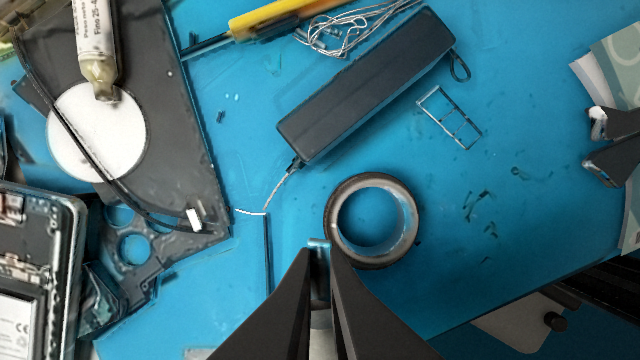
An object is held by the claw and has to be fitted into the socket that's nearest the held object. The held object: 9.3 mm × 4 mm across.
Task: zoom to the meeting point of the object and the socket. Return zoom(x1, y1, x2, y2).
zoom(270, 240, 390, 360)
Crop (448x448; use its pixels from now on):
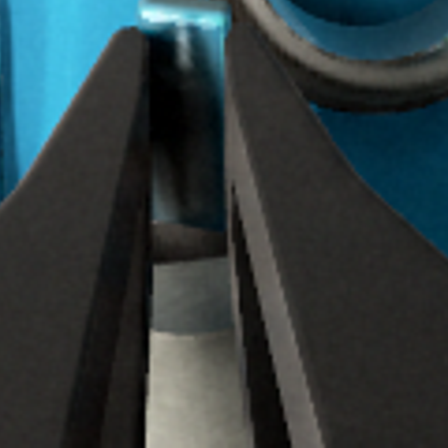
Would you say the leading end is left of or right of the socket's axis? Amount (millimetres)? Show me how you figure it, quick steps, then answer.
Leading end at [189, 215], socket at [196, 238]
Gap along the axis ≈ 5.5 mm
Pushed straight in, it lands at [195, 252]
Its miss has a component of 2.9 px left
Scale that way ≈ 8.88 px/mm
Offset = 2.9 / 8.88 = 0.3 mm
Answer: 0.3 mm left
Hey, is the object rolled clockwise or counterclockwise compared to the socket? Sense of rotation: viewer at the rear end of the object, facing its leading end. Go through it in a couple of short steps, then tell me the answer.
Across its leading end, its midline runs from [149, 208] to [230, 223]
Matched to the socket, that would run from [147, 218] to [231, 213]
So it's rolled about 17° clockwise
Answer: clockwise
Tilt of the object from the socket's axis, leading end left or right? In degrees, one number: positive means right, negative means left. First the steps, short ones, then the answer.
Leading end at [189, 215]
20 mm back along its center line: [185, 75]
If it were straight, that would be at [166, 68]
The difference has a component of 17.4 px right
At about 9.78 px/mm, that's 17.4 / 9.78 = 1.8 mm
Its rear end leans asin(1.8 / 20) = 5° that way, so its leading end points left
Answer: -5
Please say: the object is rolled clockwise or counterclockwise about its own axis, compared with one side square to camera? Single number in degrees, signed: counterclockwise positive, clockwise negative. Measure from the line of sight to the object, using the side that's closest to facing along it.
-16
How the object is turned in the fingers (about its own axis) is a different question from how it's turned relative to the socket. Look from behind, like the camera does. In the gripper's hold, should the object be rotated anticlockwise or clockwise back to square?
It should be rotated anticlockwise by 15 degrees.
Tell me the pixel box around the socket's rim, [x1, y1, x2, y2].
[146, 212, 247, 265]
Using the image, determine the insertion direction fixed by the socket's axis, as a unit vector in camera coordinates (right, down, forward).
[0.12, 0.91, 0.39]
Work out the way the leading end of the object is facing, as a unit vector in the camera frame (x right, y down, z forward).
[0.02, 0.90, 0.45]
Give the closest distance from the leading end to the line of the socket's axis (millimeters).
2.1
